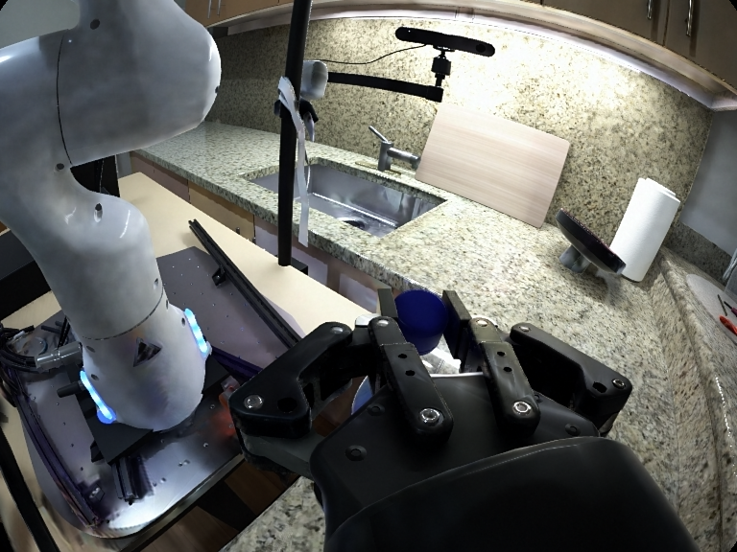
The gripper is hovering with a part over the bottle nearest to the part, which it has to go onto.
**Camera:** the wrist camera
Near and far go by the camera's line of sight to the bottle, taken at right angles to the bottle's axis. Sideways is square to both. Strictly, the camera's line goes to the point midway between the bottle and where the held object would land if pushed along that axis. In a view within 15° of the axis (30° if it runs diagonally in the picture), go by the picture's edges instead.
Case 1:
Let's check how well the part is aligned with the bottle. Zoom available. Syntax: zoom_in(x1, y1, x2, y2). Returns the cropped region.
zoom_in(330, 270, 460, 400)
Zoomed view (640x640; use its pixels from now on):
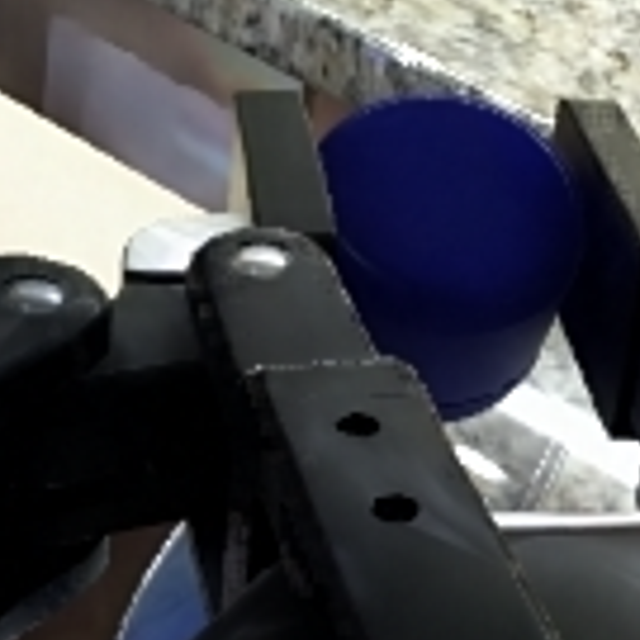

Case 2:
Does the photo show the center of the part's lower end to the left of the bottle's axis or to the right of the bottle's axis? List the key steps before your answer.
Lower end at (414, 309), bottle at (464, 424)
Gap along the axis ≈ 13.6 mm
Pushed straight on, it lands at (389, 389)
Its miss has a component of 83.1 px to the left
Scale that way ≈ 8.45 px/mm
Offset = 83.1 / 8.45 = 9.8 mm
Final answer: left

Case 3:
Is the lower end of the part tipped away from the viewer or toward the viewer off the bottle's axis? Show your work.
If it were straight, the part would be seen about 47° from end-on
It's seen about 35° from end-on
Its top leans 47 - 35 = 12° toward the viewer, so its lower end points away from the viewer
Final answer: away

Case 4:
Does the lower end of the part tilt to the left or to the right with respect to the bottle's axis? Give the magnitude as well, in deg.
0°

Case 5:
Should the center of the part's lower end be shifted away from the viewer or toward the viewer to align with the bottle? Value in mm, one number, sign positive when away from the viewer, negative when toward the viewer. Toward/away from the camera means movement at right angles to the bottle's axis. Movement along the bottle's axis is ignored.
-1.4
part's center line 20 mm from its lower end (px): (445, 203)
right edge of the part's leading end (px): (540, 351)
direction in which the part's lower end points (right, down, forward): [-0.04, 0.69, 0.73]
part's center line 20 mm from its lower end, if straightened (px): (456, 176)
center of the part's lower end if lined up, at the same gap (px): (494, 346)
